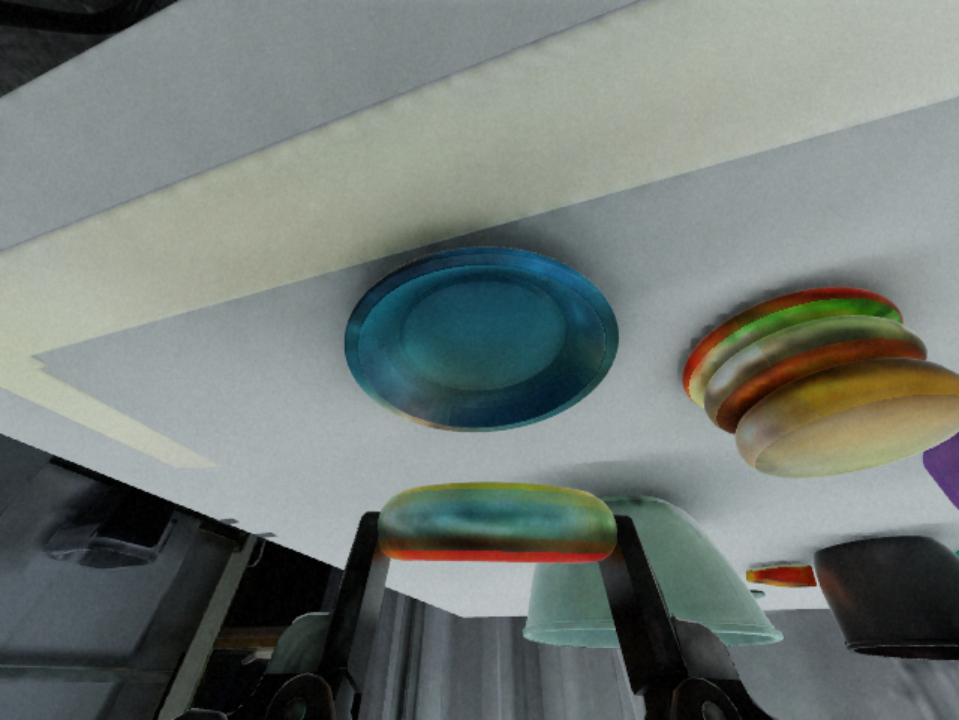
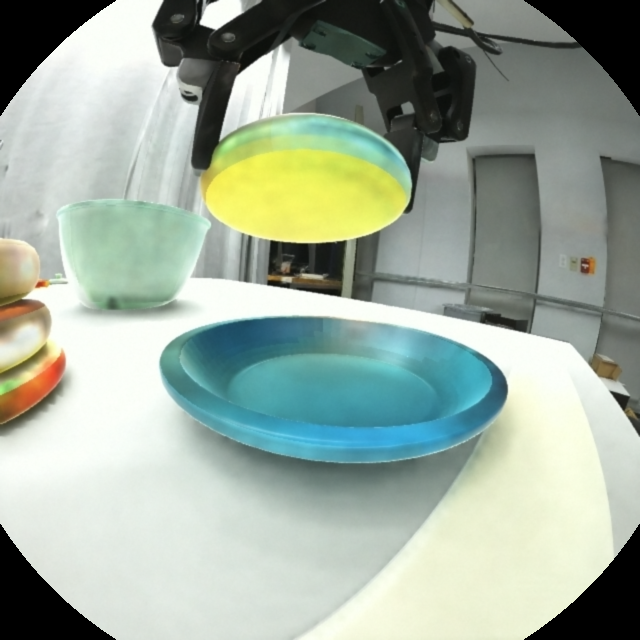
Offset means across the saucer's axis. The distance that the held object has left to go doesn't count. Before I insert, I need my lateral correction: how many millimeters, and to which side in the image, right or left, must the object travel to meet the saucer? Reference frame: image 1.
5.1 mm, left

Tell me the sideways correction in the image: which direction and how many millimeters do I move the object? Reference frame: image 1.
Left, 5.1 mm

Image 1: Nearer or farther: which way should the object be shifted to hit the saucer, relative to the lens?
Nearer

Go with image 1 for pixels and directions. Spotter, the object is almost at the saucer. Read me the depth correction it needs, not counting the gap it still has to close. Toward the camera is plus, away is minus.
+22.3 mm

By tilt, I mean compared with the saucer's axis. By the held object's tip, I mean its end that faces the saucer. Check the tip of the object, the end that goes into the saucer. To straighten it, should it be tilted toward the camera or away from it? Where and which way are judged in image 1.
Away from it
